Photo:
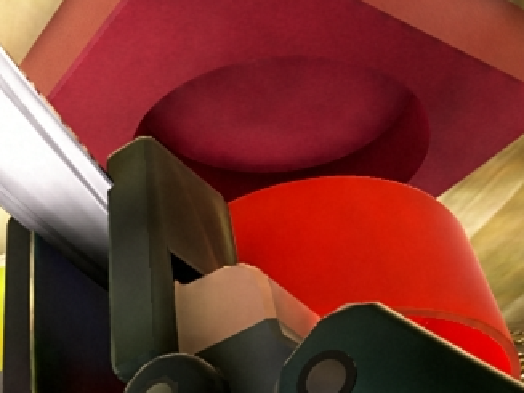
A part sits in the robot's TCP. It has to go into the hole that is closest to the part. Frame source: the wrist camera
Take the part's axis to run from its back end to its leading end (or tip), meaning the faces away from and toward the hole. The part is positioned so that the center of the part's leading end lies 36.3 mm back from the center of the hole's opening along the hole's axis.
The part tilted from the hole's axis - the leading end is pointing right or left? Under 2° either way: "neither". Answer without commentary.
left
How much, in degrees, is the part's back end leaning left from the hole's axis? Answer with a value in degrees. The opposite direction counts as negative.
-4.4
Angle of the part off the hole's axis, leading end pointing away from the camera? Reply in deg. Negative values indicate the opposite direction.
11.2
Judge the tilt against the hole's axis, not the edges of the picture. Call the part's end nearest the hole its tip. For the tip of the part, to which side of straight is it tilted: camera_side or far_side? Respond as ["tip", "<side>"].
["tip", "far_side"]
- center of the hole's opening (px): (281, 157)
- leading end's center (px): (310, 287)
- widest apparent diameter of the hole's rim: 301 px
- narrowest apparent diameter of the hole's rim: 176 px
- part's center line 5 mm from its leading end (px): (313, 306)
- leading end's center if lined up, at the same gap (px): (292, 291)
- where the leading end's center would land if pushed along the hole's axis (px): (297, 153)
